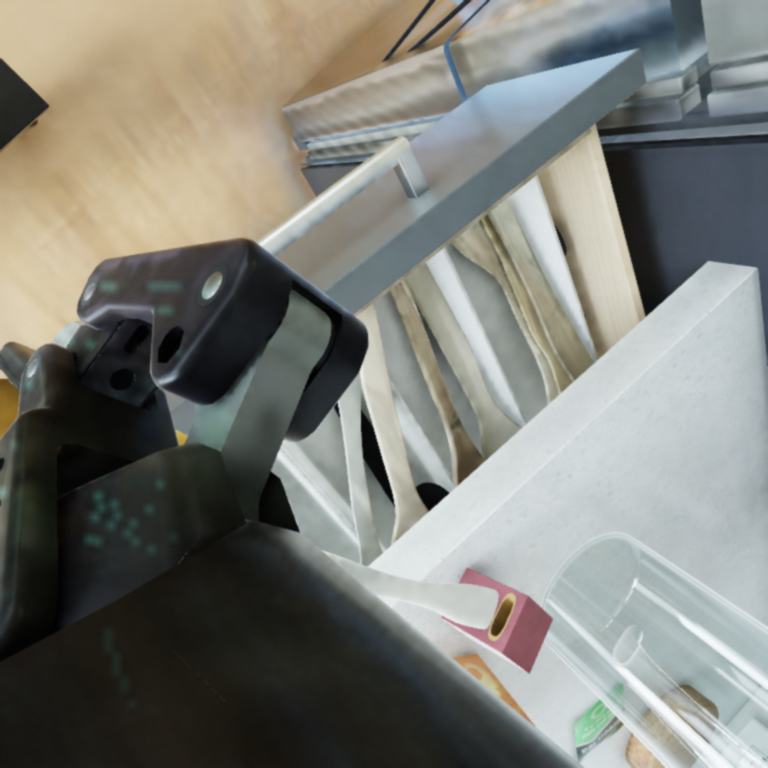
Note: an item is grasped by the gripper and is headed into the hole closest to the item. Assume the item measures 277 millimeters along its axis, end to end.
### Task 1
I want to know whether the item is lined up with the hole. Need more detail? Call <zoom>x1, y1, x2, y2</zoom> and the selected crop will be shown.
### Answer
<zoom>380, 490, 560, 670</zoom>
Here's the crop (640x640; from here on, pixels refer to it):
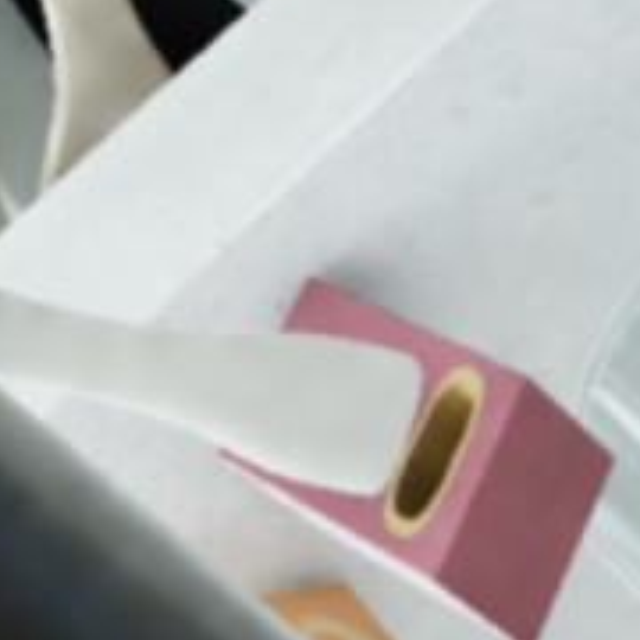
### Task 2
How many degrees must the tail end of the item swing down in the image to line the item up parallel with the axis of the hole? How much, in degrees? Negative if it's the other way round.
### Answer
-14
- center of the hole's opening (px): x=434, y=450
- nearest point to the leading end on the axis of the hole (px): x=384, y=409
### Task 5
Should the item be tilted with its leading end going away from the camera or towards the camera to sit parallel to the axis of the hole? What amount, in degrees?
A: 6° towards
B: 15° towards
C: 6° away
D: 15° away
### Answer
A
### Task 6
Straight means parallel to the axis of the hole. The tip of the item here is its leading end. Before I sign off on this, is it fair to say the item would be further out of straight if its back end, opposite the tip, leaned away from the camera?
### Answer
No
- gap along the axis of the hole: 18.1 mm
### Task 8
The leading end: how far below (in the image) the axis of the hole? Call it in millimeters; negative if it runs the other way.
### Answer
0.7
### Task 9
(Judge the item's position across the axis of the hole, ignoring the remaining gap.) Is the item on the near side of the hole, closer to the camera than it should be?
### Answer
Yes
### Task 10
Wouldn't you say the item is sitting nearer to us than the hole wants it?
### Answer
Yes
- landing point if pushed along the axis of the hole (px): x=447, y=466
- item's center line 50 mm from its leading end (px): x=220, y=387
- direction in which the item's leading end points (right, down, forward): [0.65, 0.39, 0.65]
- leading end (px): x=398, y=426
